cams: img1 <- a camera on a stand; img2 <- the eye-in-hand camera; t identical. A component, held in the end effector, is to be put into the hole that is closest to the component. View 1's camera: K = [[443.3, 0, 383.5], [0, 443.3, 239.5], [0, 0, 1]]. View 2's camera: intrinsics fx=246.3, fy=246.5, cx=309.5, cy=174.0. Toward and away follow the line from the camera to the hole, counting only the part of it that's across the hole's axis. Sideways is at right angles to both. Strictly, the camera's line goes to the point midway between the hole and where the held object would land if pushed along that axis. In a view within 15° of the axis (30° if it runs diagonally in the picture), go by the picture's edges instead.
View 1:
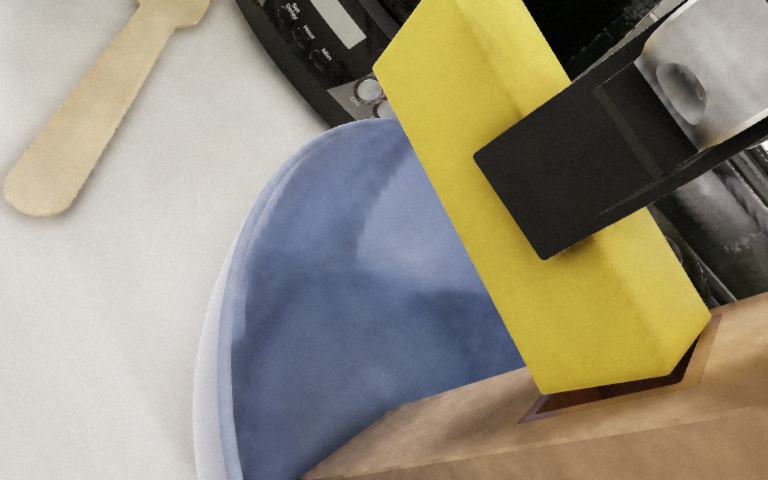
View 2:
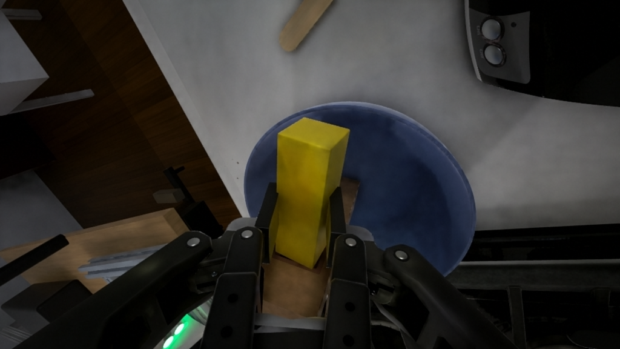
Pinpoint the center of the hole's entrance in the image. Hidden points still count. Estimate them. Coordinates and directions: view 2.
[302, 245]
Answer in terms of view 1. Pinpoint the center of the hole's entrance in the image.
[620, 368]
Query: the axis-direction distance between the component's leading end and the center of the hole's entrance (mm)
1
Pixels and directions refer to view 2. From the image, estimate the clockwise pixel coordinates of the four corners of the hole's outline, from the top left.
[291, 225], [328, 237], [316, 269], [274, 254]
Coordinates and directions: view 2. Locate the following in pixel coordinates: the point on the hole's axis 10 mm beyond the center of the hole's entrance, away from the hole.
[303, 234]
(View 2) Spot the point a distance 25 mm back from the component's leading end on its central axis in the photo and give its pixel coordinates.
[306, 217]
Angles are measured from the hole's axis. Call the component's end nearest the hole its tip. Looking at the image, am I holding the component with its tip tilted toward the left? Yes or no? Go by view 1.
Yes
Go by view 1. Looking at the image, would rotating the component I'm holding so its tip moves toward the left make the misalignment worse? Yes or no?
Yes
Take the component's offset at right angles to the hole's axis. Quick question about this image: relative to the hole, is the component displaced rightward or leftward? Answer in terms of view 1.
It's displaced rightward.
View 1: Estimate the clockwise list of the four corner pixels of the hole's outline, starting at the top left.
[581, 359], [705, 322], [681, 382], [534, 414]
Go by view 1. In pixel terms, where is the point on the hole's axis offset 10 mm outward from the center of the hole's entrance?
[593, 323]
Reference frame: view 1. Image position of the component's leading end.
[625, 357]
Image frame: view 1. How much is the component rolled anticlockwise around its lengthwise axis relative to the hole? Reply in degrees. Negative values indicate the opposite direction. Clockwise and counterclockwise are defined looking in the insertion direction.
-7
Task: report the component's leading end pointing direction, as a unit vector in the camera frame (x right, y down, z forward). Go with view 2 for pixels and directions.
[-0.09, 0.83, 0.55]
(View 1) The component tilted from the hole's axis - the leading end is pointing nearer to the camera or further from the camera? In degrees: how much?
0 degrees
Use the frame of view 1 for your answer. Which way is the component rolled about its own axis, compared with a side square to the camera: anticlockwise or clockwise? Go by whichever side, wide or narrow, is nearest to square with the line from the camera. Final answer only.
clockwise
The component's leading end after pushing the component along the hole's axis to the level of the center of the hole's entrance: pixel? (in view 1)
[629, 364]
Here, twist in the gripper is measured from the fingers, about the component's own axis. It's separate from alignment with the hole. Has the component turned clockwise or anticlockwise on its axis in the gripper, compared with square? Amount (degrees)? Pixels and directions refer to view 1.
24 degrees clockwise
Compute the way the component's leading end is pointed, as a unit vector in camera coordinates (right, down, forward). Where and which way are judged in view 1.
[0.43, 0.89, -0.16]
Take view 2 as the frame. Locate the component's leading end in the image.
[302, 246]
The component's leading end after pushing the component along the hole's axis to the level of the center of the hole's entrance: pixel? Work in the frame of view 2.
[302, 247]
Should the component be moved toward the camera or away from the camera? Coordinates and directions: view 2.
away from the camera
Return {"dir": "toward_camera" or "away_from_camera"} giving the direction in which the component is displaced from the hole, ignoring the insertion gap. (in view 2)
{"dir": "toward_camera"}
